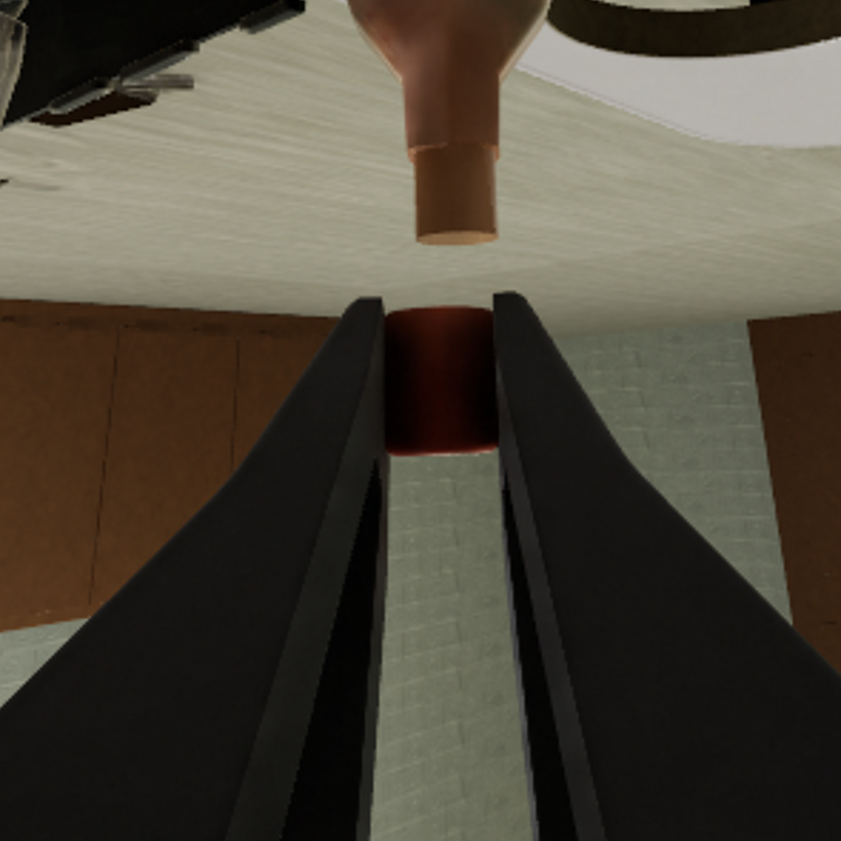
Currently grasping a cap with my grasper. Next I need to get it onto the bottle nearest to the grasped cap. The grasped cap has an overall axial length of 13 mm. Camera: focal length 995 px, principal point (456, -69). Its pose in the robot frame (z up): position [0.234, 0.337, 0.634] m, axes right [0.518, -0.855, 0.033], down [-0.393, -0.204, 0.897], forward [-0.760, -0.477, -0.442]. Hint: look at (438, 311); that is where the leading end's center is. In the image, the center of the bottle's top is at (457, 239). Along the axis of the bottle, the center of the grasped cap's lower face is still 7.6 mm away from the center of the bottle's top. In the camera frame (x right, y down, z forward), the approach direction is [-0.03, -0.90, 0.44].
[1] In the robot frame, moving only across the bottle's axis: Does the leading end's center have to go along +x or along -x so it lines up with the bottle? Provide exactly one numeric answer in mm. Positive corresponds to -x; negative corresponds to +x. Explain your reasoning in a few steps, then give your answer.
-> Move right ≈ 2.2 mm, along [0.52, -0.86, 0.00]
Move farther from the camera ≈ 1.7 mm, along [-0.86, -0.52, 0.00]
x: 2.2 × 0.52 + 1.7 × -0.86 = -0.3 mm
Final answer: 0.3
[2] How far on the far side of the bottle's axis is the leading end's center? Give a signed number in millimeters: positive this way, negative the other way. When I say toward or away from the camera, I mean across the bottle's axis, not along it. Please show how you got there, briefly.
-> Leading end at (438, 311), bottle at (457, 239)
Gap along the axis ≈ 7.6 mm
Pushed straight on, it lands at (437, 237)
Its miss has a component of 2.5 px closer to the camera
Scale that way ≈ 1.5 px/mm
Offset = 2.5 / 1.5 = 1.7 mm
Final answer: -1.7
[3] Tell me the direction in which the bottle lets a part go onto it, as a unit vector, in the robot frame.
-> [0.00, 0.00, -1.00]
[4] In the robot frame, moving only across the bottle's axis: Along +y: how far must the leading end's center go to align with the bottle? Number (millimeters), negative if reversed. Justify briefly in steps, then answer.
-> Move right ≈ 2.2 mm, along [0.52, -0.86, 0.00]
Move farther from the camera ≈ 1.7 mm, along [-0.86, -0.52, 0.00]
y: 2.2 × -0.86 + 1.7 × -0.52 = -2.8 mm
Final answer: -2.8
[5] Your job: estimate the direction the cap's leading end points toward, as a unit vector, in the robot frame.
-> [-0.01, 0.00, -1.00]
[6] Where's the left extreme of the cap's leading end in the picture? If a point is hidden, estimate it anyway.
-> (379, 313)
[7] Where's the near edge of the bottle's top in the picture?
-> (457, 231)
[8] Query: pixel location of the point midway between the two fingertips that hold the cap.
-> (440, 341)
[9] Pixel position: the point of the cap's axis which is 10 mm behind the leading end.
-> (441, 416)
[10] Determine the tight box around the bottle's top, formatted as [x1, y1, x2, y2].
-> [415, 231, 498, 245]
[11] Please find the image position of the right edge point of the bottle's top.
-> (499, 237)
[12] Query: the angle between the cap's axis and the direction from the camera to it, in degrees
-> 84°
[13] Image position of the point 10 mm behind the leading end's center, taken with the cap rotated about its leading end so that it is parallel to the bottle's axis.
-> (441, 416)
